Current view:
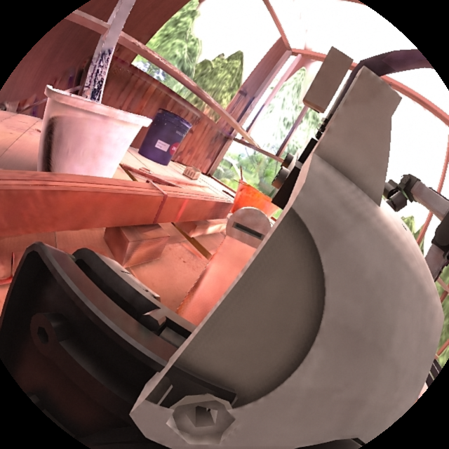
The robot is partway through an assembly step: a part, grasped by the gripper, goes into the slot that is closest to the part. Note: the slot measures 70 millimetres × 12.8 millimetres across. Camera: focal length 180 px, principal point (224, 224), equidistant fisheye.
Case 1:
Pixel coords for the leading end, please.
(246, 248)
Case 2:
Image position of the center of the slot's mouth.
(248, 231)
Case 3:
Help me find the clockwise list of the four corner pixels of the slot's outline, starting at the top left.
(236, 222), (263, 234), (260, 239), (234, 227)
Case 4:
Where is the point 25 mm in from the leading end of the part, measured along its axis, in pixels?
(244, 255)
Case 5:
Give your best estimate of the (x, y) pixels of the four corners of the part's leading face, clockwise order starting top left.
(226, 234), (269, 254), (266, 260), (223, 241)
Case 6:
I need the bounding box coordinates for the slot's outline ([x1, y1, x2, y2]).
[234, 222, 263, 239]
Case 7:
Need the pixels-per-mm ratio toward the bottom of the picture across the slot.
0.4
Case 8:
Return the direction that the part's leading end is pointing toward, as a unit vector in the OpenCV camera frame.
[0.21, -0.26, 0.94]
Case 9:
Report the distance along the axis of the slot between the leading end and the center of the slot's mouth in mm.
Hard to tell when looking along the axis: probably 152 to 196 mm. A look from the side would help.
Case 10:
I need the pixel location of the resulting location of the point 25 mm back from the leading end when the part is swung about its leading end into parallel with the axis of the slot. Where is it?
(245, 254)
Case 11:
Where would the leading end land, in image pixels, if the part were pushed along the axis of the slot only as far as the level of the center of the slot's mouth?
(250, 224)
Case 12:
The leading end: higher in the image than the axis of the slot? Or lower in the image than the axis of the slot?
higher
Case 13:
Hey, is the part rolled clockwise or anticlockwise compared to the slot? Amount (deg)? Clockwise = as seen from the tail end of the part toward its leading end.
0.6 deg clockwise
